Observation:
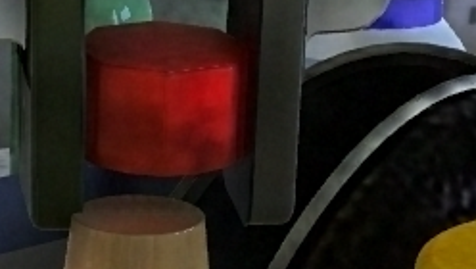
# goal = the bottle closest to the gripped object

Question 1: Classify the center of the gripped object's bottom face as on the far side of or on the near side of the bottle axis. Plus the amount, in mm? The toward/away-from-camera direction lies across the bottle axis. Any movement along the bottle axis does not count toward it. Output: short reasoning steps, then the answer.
Bottom at [157, 145], bottle at [138, 214]
Gap along the axis ≈ 7.0 mm
Pushed straight on, it lands at [156, 194]
Its miss has a component of 20.1 px to the far side
Scale that way ≈ 2.18 px/mm
Offset = 20.1 / 2.18 = 9.2 mm
Final answer: 9.2 mm to the far side
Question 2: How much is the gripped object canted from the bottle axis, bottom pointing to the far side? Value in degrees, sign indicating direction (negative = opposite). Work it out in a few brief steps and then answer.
If it were straight, the gripped object would be seen about 74° from end-on
It's seen about 71° from end-on
Its upper end leans 74 - 71 = 3° to the near side, so its bottom points to the far side
Final answer: 3
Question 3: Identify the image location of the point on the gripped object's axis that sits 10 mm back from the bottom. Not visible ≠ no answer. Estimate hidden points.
[160, 77]
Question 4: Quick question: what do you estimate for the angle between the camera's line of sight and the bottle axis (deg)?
72
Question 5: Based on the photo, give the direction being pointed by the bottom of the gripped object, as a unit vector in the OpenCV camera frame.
[-0.04, 0.94, 0.34]
